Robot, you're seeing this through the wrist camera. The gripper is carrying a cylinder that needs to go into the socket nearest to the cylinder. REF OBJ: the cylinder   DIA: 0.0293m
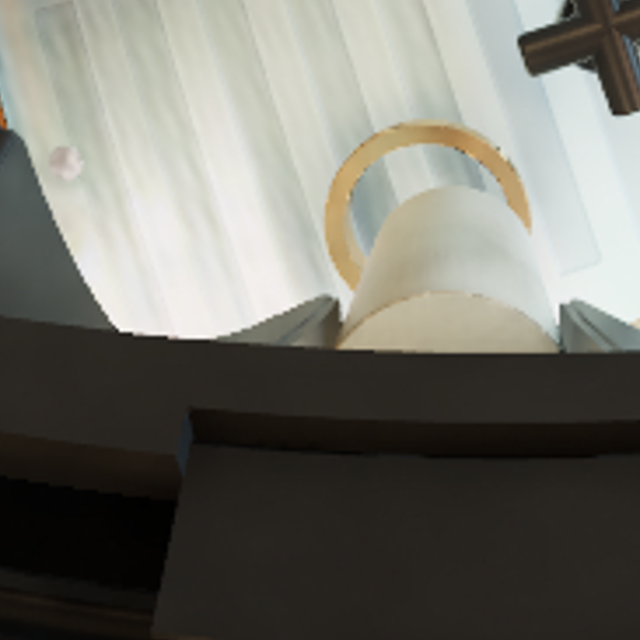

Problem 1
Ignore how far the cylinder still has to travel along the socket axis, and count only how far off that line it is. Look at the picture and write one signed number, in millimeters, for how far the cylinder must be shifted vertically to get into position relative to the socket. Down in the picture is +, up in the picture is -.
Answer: -4.5 mm

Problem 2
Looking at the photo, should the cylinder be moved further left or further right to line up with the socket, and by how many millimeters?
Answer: Further left, 5.1 mm

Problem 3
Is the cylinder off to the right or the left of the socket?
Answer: It's off to the right.
